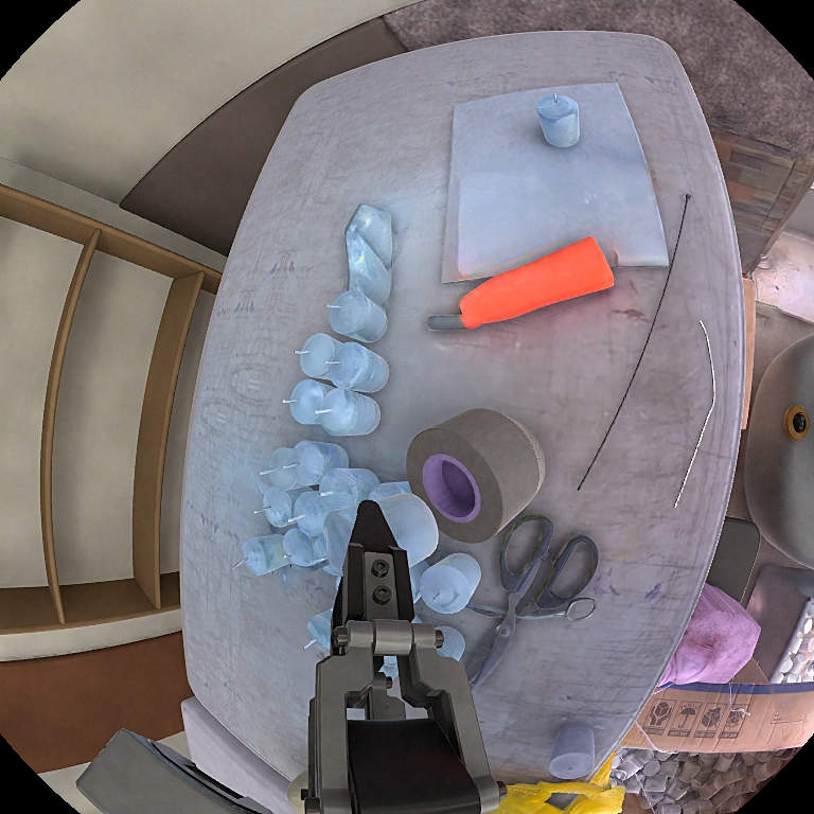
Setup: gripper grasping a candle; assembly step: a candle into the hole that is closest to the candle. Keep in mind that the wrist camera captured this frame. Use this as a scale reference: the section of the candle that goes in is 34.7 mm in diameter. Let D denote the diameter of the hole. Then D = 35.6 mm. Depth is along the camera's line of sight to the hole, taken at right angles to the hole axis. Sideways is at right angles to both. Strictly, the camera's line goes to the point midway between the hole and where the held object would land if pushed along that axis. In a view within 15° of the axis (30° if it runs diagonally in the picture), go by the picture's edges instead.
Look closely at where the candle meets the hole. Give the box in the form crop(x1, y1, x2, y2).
crop(170, 350, 520, 700)
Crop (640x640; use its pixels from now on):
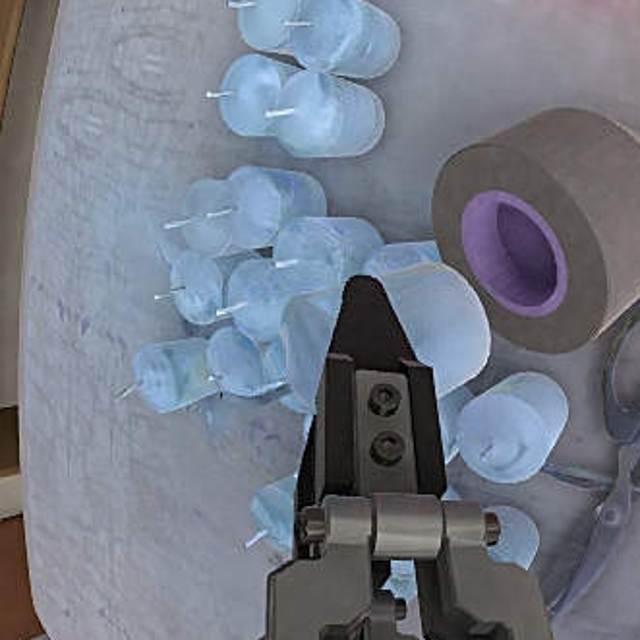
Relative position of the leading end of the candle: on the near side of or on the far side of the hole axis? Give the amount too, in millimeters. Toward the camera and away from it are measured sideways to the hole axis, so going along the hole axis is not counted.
Near side, 6 mm
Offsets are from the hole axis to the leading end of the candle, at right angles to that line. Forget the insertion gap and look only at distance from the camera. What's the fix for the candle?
Move it away from the camera.
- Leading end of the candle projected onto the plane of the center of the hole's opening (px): x=532, y=263
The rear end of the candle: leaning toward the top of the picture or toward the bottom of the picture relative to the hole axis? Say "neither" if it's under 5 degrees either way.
Up
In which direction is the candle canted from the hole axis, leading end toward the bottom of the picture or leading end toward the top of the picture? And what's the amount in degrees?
Down, 8 degrees
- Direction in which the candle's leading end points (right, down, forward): [0.76, -0.13, 0.64]
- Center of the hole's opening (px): x=511, y=255
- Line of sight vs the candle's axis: 54 degrees
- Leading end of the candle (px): x=449, y=319
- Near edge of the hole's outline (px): x=543, y=232
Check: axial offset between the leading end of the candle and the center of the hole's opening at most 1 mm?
No
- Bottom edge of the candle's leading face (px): x=477, y=374
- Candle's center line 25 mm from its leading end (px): x=373, y=351
